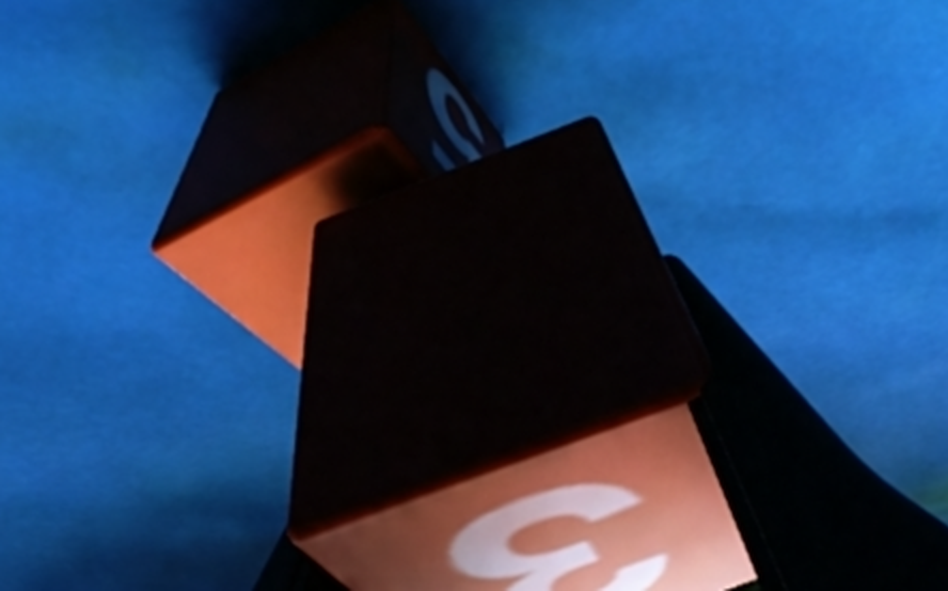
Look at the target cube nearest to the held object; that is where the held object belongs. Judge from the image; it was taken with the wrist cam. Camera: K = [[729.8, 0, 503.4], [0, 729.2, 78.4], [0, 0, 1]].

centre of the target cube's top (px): (347, 275)
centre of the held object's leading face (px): (503, 261)
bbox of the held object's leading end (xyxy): [309, 108, 663, 383]
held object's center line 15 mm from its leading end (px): (528, 383)
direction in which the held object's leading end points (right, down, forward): [-0.16, -0.53, 0.83]
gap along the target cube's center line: 2 mm
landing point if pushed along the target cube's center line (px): (501, 248)
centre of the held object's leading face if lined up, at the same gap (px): (345, 288)
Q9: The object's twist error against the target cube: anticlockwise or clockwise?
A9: The twist error is clockwise.
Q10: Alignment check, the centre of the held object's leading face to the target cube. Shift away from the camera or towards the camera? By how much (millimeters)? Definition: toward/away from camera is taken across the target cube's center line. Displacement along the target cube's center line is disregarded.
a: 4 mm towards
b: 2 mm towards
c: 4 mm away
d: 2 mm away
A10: c
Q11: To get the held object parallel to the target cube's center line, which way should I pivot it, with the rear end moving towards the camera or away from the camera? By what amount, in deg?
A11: 1 degree away
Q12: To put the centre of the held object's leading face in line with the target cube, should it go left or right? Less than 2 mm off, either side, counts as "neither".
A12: left
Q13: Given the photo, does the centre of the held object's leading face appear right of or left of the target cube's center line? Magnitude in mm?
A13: 17 mm right
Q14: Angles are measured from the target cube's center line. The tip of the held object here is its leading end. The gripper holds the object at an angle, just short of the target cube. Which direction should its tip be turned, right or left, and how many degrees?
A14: Right, 4 degrees
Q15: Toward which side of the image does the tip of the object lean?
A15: Left
